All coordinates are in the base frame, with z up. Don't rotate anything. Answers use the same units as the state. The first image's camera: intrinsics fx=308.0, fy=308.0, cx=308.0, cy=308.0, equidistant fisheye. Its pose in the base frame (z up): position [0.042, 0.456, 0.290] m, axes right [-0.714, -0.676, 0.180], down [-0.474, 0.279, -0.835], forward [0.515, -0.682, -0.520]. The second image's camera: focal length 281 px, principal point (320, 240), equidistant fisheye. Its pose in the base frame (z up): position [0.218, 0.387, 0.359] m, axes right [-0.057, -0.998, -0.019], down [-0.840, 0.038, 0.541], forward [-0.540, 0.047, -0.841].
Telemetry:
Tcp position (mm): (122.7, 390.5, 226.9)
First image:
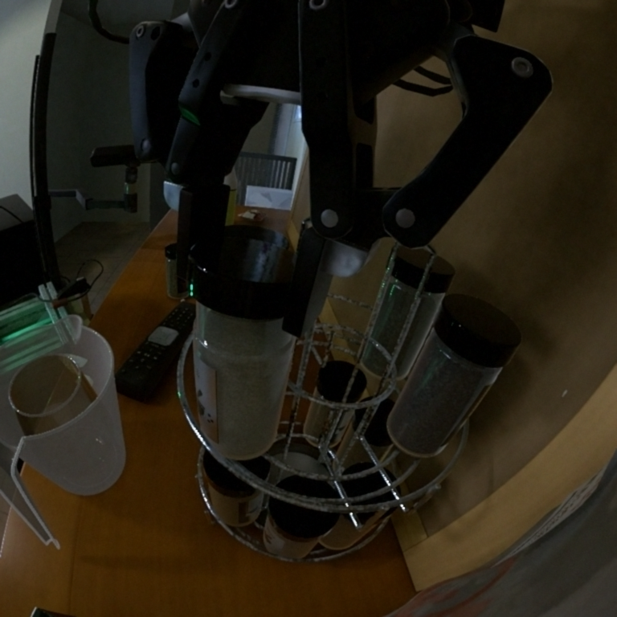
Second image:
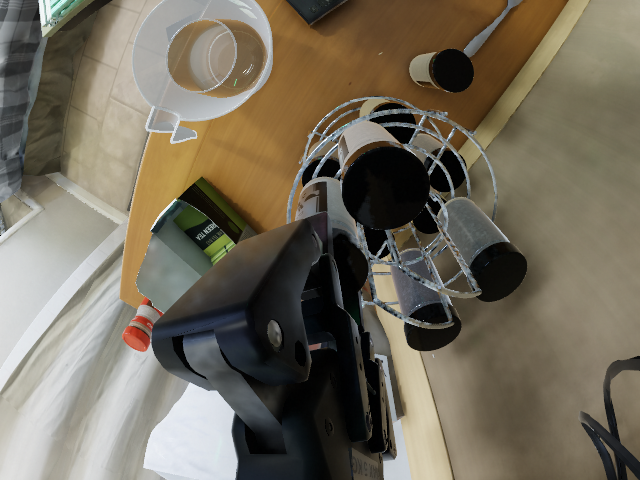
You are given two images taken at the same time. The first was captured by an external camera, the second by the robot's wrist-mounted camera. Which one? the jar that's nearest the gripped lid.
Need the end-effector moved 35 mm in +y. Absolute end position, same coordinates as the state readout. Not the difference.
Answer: (122.7, 425.5, 226.9)
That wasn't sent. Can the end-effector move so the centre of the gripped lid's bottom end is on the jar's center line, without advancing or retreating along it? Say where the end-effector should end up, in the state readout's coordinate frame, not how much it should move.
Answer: (120.5, 390.8, 226.9)
